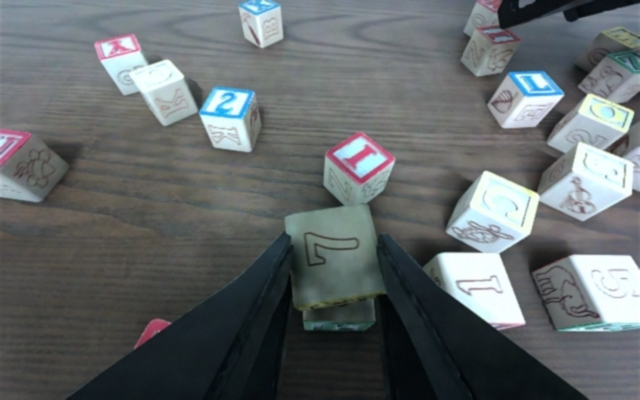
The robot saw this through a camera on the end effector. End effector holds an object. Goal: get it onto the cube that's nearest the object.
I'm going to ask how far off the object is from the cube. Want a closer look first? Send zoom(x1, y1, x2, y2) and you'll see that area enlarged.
zoom(250, 190, 430, 370)
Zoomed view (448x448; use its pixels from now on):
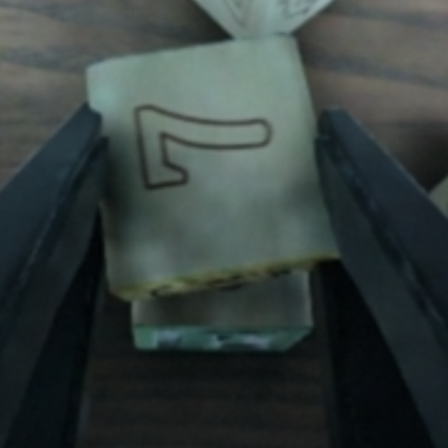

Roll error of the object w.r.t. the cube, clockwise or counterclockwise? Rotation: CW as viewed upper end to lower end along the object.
Counterclockwise

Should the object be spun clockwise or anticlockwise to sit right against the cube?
clockwise

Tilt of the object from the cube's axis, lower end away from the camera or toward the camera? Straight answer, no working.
Away

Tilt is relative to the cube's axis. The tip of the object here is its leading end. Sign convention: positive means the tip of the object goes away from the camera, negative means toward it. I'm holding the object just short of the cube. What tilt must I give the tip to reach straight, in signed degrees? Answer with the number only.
-8.3

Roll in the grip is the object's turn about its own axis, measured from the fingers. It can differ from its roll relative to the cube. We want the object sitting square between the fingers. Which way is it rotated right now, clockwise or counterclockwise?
Right now it's rotated counterclockwise, by 10.9°.

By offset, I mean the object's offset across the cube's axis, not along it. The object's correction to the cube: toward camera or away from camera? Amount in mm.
Toward camera, 4.6 mm.

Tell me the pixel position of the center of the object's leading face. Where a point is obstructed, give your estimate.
(203, 193)

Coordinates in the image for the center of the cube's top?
(221, 233)

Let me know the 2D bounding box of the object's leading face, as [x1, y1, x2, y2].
[107, 96, 308, 301]

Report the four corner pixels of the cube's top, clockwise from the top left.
(141, 149), (296, 152), (313, 330), (134, 327)

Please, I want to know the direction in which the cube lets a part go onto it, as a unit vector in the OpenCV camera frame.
[-0.03, 0.54, 0.84]

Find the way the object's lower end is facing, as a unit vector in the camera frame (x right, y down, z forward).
[0.01, 0.41, 0.91]

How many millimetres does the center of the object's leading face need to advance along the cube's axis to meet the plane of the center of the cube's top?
4.1 mm

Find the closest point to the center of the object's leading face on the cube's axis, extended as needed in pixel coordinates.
(223, 226)

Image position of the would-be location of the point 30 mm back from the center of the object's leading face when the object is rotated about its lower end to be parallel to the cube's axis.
(217, 120)

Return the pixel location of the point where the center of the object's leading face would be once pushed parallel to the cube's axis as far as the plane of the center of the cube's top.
(201, 200)
